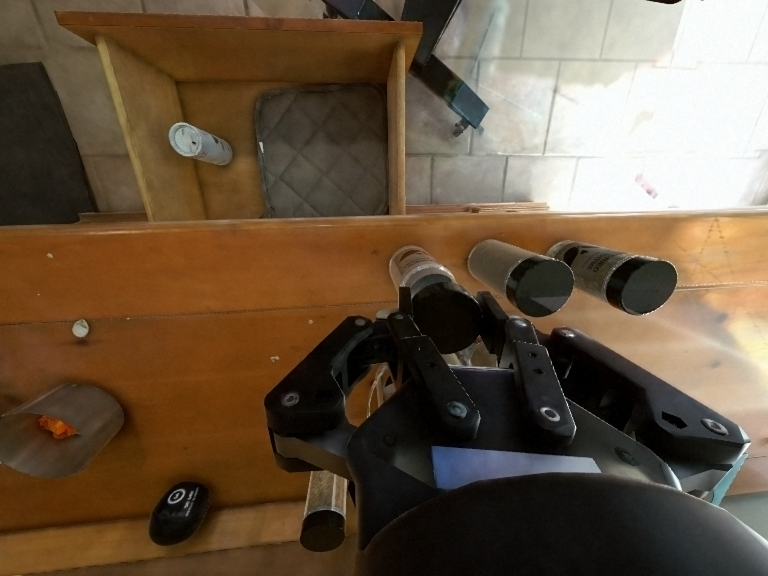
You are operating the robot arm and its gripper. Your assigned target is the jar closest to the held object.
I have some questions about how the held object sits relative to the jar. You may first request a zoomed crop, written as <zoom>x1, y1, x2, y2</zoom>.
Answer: <zoom>380, 250, 500, 370</zoom>
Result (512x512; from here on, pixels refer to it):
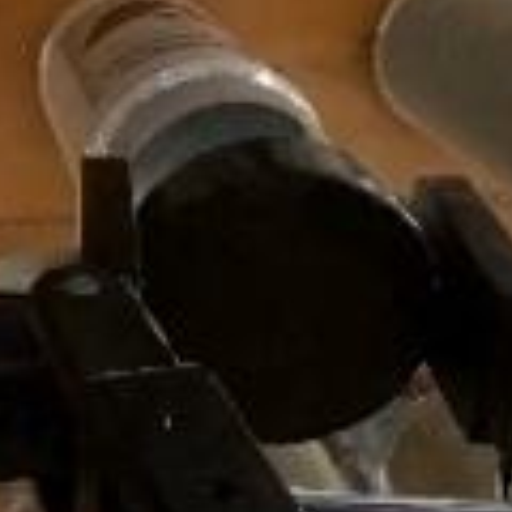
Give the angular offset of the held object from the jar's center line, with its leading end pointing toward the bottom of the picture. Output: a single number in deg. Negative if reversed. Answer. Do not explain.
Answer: -4
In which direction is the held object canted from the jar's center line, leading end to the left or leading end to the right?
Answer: Right
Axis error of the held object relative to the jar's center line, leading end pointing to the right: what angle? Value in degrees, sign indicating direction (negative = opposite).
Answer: 8
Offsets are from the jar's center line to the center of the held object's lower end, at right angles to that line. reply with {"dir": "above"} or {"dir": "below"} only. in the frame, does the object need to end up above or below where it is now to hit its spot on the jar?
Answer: {"dir": "above"}
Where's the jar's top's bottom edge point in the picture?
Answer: (220, 322)
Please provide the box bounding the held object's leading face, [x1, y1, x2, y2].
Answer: [115, 135, 418, 397]
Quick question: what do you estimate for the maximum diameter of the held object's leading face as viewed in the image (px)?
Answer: 304 px
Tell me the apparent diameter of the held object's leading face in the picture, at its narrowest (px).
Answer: 259 px
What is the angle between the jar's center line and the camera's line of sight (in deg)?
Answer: 28°
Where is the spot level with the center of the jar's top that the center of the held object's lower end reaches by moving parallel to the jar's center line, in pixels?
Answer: (230, 223)
